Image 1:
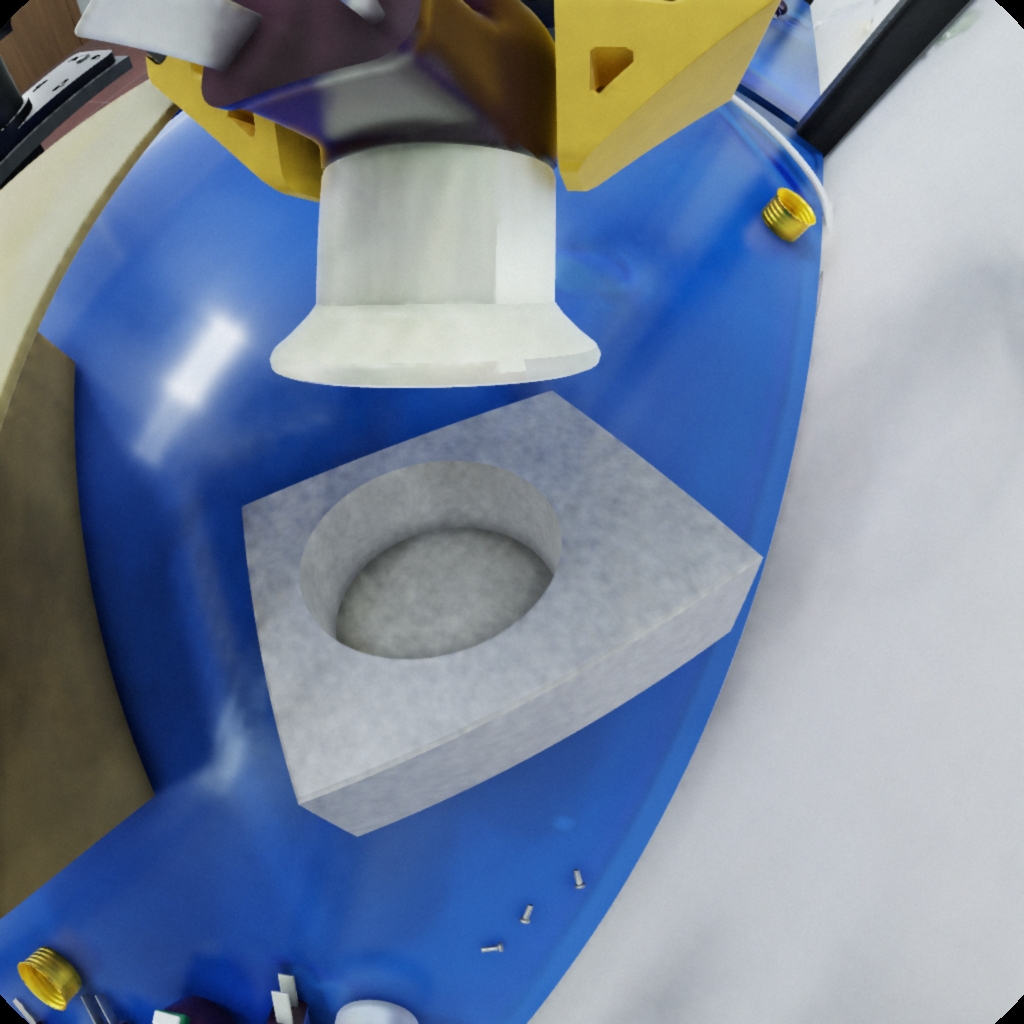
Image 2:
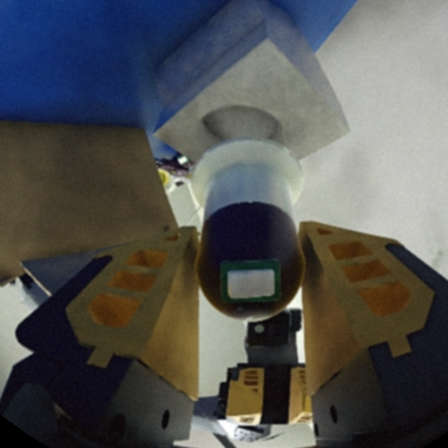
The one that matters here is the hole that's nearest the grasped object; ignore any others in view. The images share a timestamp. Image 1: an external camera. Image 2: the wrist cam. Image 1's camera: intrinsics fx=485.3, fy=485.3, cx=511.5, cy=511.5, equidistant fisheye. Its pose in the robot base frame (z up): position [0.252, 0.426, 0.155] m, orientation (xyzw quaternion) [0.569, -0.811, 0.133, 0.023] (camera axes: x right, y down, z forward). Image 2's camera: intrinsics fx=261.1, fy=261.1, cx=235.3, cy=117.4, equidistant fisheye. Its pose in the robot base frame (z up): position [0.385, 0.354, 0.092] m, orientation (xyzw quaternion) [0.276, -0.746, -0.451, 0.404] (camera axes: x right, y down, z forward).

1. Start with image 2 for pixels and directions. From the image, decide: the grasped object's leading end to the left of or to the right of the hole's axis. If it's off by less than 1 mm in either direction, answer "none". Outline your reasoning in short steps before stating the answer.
Leading end at (247, 184), hole at (239, 140)
Gap along the axis ≈ 33.5 mm
Pushed straight in, it lands at (249, 130)
Its miss has a component of 9.1 px to the right
Scale that way ≈ 1.88 px/mm
Offset = 9.1 / 1.88 = 4.8 mm
Answer: right
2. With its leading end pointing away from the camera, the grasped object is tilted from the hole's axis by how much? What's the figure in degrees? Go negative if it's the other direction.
16
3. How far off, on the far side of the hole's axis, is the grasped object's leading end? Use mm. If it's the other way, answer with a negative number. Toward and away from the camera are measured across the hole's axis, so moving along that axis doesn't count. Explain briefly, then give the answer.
Image 2: leading end at (247, 184), hole at (239, 140)
Image 1: leading end at (435, 353), hole at (425, 541)
Let g be the gap along the axis, d the offset away from image 2's camera, and s the offset to the right in image 2
s ≈ 4.8 mm
In image 2 it looks 18.8 mm out along the axis: 0.73 g + 0.69 d - 0.02 s = 18.8
In image 1 it looks 26.8 mm out along the axis: 0.72 g - 0.57 d - 0.4 s = 26.8
Solving: g = 33.5 mm, d = -8.1 mm
Answer: -8.1
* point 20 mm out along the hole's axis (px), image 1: (401, 453)
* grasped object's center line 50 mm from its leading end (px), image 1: (446, 42)
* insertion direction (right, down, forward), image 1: [0.08, 0.74, 0.67]
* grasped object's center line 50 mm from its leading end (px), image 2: (250, 288)
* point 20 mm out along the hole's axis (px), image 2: (237, 170)
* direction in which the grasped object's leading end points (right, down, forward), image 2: [0.01, -0.43, 0.90]
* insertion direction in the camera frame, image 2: [0.06, -0.66, 0.75]
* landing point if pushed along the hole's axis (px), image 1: (464, 516)
